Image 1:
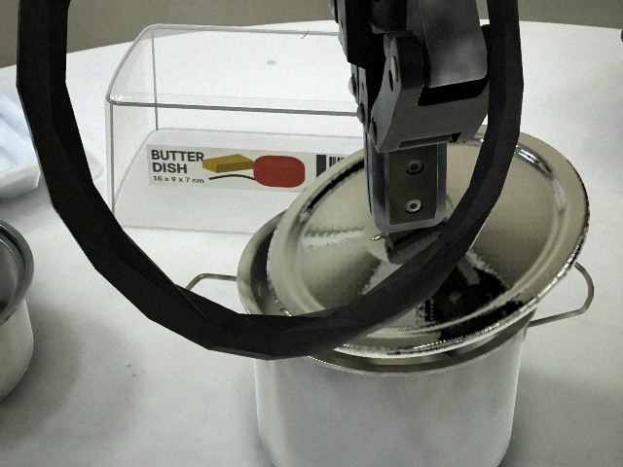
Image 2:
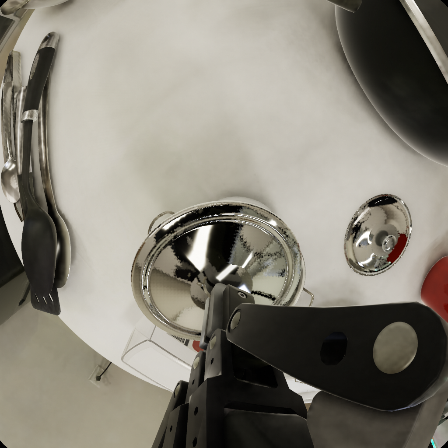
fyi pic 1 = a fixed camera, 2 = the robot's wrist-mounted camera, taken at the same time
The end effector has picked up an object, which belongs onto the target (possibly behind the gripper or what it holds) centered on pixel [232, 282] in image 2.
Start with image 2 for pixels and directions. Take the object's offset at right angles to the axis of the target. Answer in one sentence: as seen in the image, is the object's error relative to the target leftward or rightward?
Its error is leftward.

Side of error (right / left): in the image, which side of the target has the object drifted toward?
Left

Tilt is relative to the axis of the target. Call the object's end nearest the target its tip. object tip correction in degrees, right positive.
17

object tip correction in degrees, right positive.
17

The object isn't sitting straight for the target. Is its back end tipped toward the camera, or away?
Away

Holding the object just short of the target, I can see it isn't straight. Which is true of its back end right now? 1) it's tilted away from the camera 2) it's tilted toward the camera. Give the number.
1

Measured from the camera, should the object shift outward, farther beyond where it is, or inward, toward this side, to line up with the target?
Outward
